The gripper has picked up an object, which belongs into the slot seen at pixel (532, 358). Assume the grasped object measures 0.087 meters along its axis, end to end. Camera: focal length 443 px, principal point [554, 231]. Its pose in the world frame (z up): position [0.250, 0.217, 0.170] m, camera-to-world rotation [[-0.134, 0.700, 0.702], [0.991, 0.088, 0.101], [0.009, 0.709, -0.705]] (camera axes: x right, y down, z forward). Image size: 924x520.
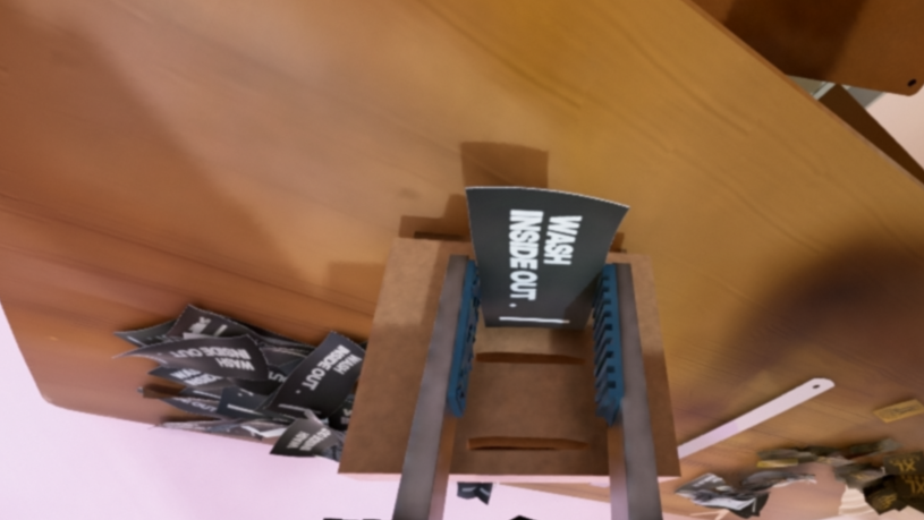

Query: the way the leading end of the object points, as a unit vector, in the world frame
[0.98, 0.06, -0.19]
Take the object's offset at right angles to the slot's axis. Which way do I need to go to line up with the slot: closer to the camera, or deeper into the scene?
Closer to the camera.
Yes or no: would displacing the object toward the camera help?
Yes
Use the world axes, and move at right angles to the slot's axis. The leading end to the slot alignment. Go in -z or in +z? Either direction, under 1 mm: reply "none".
+z
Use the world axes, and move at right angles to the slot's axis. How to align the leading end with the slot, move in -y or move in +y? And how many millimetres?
0.5 mm -y
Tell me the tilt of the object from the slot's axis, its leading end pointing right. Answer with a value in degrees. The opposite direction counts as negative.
4
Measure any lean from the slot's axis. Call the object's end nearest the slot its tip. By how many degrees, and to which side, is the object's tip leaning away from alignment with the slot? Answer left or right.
4 degrees, right
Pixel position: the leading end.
[535, 328]
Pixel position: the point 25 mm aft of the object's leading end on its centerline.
[537, 301]
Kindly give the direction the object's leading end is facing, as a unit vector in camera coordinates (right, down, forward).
[-0.07, 0.56, 0.83]
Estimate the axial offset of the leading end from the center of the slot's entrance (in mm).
1.9
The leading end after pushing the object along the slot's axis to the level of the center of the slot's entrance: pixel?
[534, 329]
